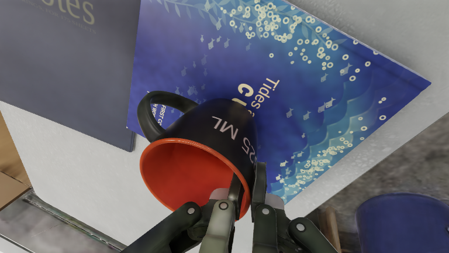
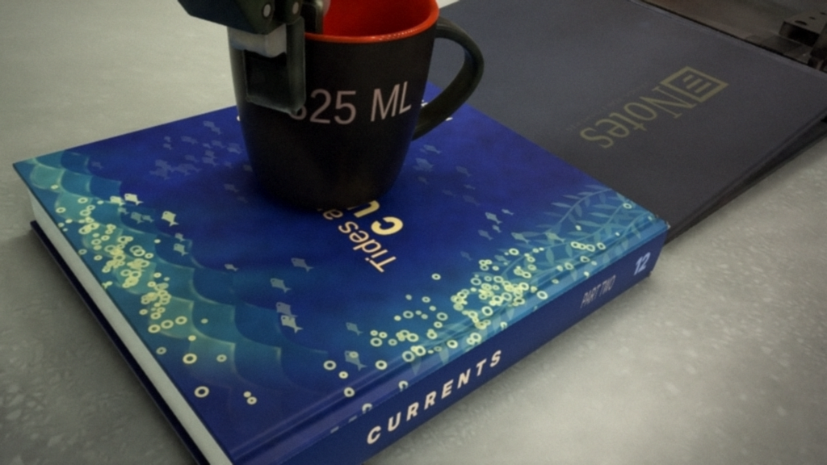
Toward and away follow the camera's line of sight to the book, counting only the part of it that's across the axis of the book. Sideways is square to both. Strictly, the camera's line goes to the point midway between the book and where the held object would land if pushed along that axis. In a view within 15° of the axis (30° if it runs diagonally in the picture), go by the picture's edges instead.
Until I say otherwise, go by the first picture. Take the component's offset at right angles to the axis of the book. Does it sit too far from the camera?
Yes.
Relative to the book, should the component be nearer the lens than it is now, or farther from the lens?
Nearer
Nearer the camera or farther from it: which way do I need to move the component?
Nearer the camera.
